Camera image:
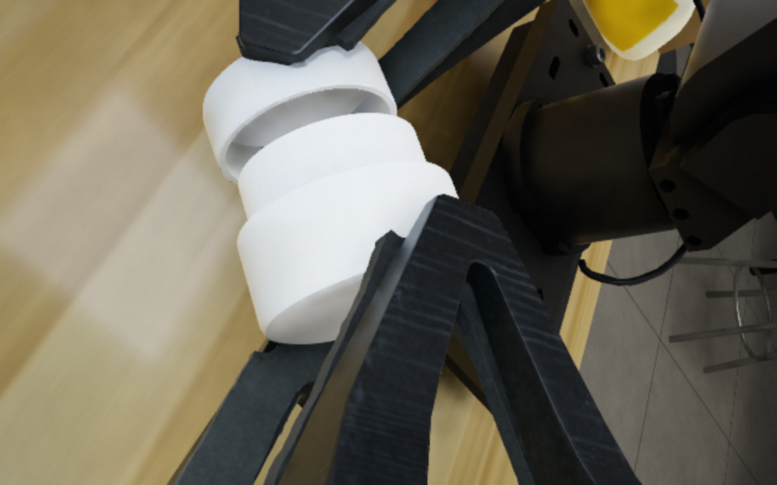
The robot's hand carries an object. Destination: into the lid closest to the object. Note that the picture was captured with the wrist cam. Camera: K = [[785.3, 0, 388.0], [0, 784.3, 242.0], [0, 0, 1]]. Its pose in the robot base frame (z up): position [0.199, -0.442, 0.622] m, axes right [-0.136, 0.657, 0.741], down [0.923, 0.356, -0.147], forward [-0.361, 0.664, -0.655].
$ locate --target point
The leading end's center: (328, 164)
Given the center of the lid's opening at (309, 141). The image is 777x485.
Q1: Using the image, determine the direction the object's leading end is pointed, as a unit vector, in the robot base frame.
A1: [-0.90, -0.32, -0.30]
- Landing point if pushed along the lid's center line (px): (303, 98)

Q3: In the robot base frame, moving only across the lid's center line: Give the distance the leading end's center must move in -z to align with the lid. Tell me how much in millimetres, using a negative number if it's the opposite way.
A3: 9.9
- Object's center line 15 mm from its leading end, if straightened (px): (360, 248)

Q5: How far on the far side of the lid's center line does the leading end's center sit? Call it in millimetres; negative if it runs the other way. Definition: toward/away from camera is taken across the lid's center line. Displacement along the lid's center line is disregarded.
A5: -14.5
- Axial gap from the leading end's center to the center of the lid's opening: 12.7 mm

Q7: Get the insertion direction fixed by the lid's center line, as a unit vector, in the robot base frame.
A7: [-0.88, -0.32, -0.35]
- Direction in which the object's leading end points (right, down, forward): [-0.31, -0.90, 0.31]
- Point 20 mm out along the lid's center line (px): (346, 238)

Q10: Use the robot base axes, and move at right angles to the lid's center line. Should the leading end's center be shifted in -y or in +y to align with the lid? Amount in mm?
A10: +y, 10.7 mm

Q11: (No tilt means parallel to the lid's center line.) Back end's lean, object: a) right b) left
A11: b

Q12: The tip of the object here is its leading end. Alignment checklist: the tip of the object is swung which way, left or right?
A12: right
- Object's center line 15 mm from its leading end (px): (357, 250)

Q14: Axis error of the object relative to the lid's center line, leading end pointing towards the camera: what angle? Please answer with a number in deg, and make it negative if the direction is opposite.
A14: 1

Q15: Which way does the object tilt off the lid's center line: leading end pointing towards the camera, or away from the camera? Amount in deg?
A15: Towards, 1 degree
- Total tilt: 3 degrees
